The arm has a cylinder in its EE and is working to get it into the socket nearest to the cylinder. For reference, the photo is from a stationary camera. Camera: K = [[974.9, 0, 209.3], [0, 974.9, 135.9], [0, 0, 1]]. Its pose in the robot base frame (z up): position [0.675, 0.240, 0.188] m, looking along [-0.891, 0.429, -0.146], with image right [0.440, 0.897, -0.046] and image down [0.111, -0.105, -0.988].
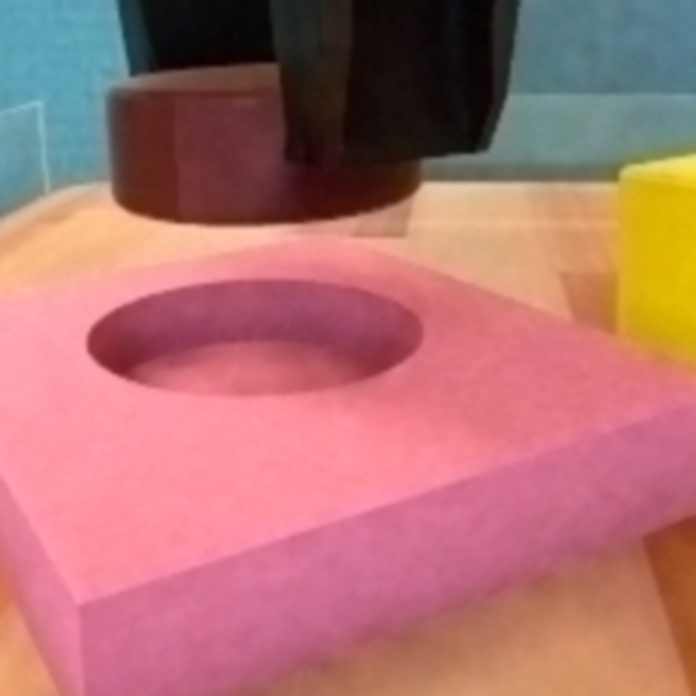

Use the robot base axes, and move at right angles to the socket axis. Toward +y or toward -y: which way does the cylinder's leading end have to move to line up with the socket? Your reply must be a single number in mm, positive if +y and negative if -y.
-5.7
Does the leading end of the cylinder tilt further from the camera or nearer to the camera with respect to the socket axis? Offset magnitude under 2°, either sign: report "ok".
ok
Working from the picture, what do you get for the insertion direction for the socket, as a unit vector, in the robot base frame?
[0.00, 0.00, -1.00]
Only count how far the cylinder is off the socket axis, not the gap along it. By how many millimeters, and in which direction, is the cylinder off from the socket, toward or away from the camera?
7.6 mm away from the camera
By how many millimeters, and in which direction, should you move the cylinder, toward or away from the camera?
7.6 mm toward the camera
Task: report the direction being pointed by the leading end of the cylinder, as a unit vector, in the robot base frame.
[0.01, 0.00, -1.00]
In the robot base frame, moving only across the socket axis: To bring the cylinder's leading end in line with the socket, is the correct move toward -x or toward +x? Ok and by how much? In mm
5.6 mm +x
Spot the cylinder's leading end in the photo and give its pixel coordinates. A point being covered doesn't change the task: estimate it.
(266, 194)
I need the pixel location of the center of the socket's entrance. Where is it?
(253, 328)
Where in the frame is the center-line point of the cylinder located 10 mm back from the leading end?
(262, 122)
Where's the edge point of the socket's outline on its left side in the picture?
(88, 333)
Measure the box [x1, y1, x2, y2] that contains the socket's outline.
[86, 279, 423, 396]
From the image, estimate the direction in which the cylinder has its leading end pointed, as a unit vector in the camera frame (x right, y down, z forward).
[0.06, 0.99, 0.14]
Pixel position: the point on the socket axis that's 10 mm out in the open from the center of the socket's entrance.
(250, 254)
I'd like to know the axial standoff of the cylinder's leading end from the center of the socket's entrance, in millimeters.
16.3
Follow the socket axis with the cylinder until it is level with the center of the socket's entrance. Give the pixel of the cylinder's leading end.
(270, 308)
